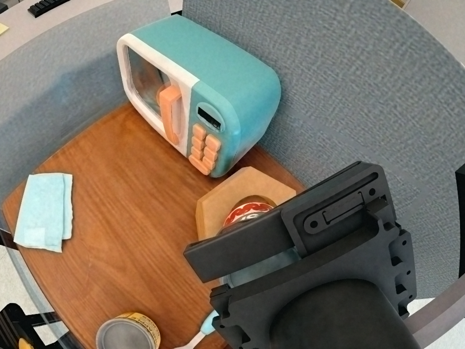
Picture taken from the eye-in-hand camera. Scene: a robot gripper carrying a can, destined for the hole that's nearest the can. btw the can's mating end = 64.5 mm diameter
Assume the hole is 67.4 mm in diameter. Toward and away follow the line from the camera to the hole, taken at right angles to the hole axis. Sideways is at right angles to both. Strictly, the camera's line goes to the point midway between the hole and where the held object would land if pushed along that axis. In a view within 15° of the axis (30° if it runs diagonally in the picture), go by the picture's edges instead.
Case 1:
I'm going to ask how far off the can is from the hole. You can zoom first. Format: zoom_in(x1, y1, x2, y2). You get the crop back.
zoom_in(170, 140, 330, 300)
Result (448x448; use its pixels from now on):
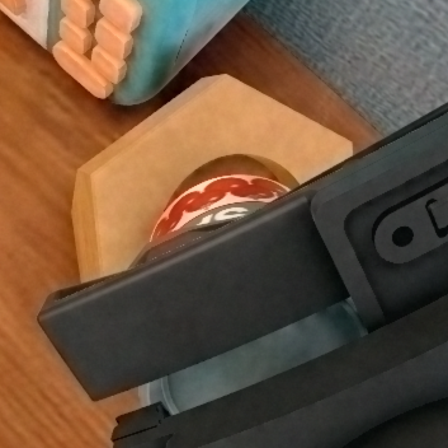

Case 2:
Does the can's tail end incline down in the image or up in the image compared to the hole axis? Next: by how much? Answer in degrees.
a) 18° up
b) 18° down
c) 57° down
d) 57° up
b

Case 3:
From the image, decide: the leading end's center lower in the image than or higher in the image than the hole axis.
lower

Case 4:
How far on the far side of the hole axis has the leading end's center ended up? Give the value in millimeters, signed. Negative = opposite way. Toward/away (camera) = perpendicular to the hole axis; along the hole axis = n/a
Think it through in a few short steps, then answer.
Leading end at (236, 259), hole at (239, 240)
Gap along the axis ≈ 15.4 mm
Pushed straight in, it lands at (219, 251)
Its miss has a component of 13.9 px closer to the camera
Scale that way ≈ 2.31 px/mm
Offset = 13.9 / 2.31 = 6.0 mm
=> -6.0

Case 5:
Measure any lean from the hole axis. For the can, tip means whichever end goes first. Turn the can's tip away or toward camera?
toward

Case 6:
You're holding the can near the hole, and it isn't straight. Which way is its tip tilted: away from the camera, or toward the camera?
away

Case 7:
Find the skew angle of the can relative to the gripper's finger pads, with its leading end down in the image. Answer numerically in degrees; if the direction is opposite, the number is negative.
-1
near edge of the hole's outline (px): (165, 207)
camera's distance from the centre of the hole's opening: 25.4 cm
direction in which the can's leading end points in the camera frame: [-0.02, -0.16, 0.99]
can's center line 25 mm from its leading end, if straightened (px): (268, 273)
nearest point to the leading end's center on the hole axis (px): (257, 247)
